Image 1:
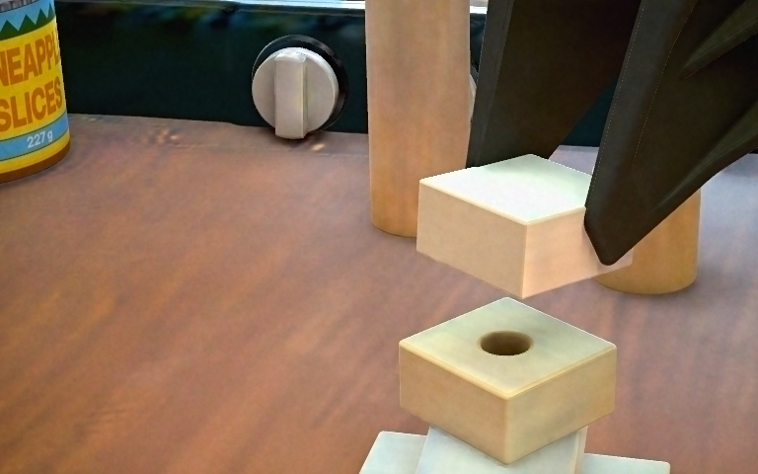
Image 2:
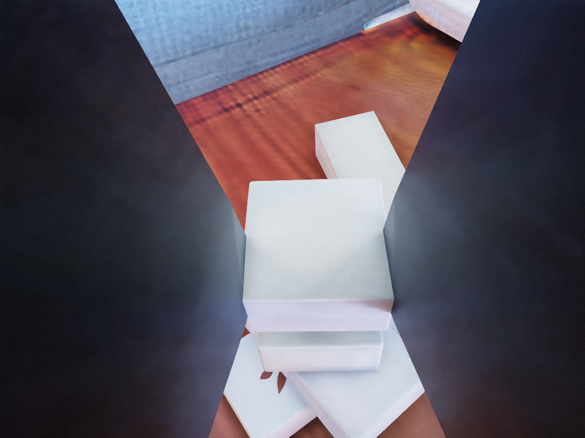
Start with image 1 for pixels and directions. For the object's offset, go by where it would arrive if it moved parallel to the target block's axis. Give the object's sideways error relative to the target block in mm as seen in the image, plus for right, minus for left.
+3 mm

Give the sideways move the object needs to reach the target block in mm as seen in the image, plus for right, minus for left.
-3 mm

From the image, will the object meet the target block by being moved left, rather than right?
Yes

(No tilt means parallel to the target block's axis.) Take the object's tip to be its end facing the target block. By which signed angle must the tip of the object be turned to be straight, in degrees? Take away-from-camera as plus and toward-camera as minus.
+3°

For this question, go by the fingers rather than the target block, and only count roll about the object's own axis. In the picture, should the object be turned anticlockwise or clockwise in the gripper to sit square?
anticlockwise

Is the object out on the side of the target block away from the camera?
Yes

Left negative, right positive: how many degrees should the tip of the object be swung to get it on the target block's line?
3°

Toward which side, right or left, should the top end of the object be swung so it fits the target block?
left

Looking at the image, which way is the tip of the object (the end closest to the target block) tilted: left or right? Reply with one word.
left
